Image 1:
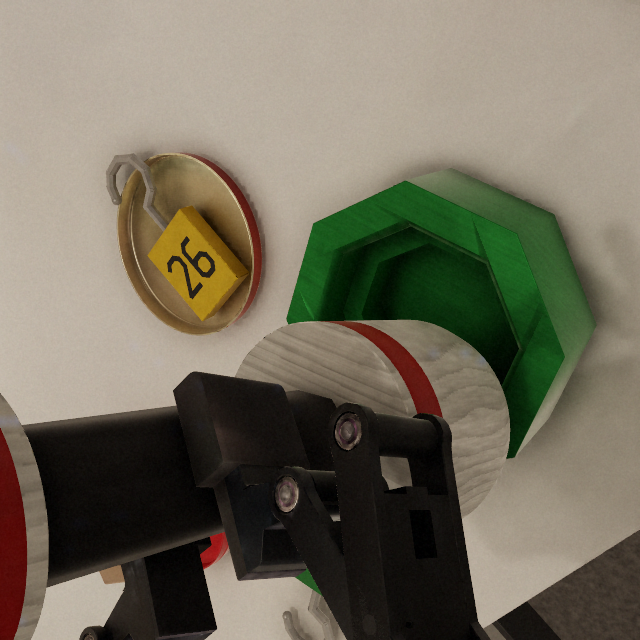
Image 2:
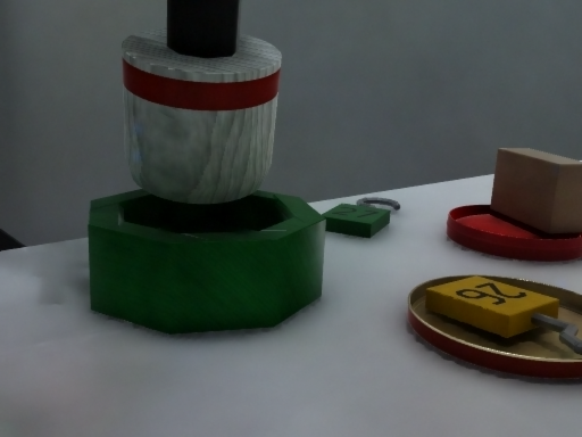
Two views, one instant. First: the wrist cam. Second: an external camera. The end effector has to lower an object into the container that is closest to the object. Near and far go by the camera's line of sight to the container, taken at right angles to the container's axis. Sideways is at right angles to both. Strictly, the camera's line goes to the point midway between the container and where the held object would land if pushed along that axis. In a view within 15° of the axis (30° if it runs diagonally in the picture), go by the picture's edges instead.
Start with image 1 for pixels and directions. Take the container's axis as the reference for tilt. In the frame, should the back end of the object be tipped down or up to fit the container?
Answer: down
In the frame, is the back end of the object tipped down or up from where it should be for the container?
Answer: up
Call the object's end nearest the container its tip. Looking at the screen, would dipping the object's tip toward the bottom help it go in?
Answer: No
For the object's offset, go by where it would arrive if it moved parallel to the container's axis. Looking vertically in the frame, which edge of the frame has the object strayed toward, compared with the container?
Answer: The bottom edge
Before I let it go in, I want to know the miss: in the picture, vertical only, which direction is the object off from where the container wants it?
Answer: Down
